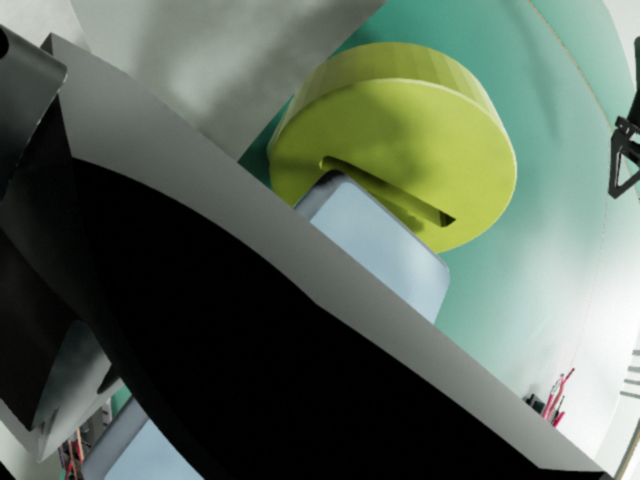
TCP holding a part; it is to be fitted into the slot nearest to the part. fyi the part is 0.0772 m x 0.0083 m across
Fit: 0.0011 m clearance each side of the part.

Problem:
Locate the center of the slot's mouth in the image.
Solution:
(393, 194)
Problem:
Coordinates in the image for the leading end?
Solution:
(394, 220)
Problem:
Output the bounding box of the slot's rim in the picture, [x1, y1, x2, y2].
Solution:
[319, 155, 453, 227]
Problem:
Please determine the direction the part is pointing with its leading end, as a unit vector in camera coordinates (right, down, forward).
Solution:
[0.52, -0.67, 0.53]
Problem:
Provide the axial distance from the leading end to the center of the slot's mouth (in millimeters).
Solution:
14.8
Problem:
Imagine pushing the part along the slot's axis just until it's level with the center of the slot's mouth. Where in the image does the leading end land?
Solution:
(394, 196)
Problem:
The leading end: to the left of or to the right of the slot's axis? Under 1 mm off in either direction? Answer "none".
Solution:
none
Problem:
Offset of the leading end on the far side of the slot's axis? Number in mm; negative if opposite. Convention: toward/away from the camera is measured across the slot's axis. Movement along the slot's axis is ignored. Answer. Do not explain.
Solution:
1.7
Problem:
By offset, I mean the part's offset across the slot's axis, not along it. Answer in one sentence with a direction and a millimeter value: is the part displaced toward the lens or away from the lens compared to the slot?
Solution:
It is displaced 1.7 mm away from the lens.
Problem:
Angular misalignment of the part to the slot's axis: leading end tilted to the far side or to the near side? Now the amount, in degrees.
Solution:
9.4° to the far side
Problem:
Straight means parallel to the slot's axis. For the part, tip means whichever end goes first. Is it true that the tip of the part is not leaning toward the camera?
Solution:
Yes
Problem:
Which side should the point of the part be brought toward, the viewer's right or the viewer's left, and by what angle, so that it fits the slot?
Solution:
The viewer's left, 21.6°
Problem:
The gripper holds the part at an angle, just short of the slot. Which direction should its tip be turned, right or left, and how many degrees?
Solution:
Left, 21.6 degrees
